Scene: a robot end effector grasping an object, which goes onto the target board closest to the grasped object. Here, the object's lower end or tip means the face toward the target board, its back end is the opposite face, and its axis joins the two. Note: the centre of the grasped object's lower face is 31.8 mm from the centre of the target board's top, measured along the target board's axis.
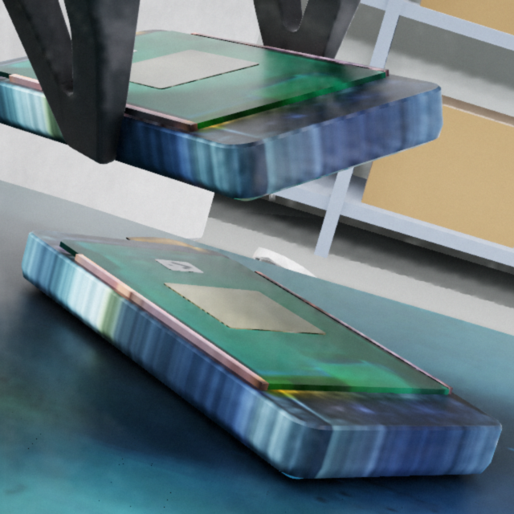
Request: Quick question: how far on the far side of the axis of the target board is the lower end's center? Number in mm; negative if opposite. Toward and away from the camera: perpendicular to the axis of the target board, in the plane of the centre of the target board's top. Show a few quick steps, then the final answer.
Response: Lower end at (194, 130), target board at (246, 310)
Gap along the axis ≈ 31.8 mm
Pushed straight on, it lands at (158, 263)
Its miss has a component of 22.1 px farther from the camera
Scale that way ≈ 1.07 px/mm
Offset = 22.1 / 1.07 = 20.7 mm
Answer: 20.7
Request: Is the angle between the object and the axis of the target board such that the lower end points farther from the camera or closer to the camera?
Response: Farther
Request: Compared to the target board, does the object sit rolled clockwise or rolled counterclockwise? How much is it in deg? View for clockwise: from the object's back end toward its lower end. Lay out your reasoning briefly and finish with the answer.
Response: Across its lower end, its midline runs from (90, 158) to (287, 104)
Matched to the target board, that would run from (89, 158) to (289, 105)
So it's rolled about 2° counterclockwise
Answer: 2 deg counterclockwise
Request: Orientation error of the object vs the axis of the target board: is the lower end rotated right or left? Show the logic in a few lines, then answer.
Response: Lower end at (194, 130)
10 mm back along its center line: (188, 86)
If it were straight, that would be at (205, 87)
The difference has a component of 16.4 px left
At about 4.56 px/mm, that's 16.4 / 4.56 = 3.6 mm
Its back end leans asin(3.6 / 10) = 21° that way, so its lower end points right
Answer: Right
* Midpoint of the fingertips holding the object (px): (199, 121)
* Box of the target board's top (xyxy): [48, 236, 456, 388]
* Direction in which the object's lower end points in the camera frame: [0.06, 0.92, 0.39]
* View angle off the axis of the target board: 76 deg
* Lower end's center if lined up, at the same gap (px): (286, 171)
